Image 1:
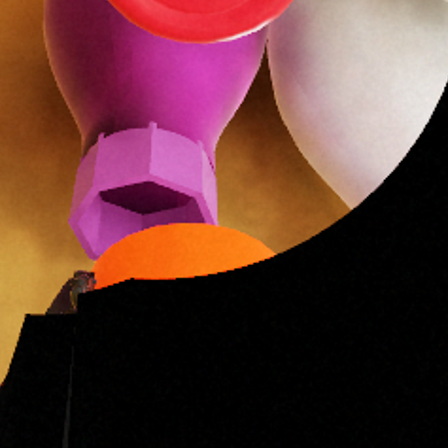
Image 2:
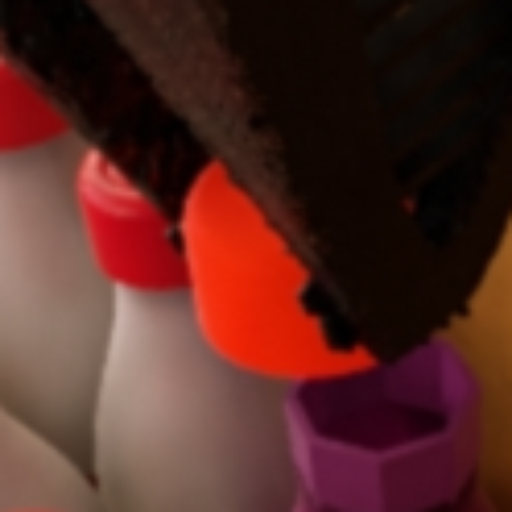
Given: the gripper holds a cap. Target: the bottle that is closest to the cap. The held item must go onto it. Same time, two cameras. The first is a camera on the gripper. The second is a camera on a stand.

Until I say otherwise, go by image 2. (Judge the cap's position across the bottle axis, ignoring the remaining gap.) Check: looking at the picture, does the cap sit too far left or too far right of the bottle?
Too far left
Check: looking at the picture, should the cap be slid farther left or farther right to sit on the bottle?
Farther right
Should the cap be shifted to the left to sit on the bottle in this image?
No
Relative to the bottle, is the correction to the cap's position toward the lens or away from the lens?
Toward the lens
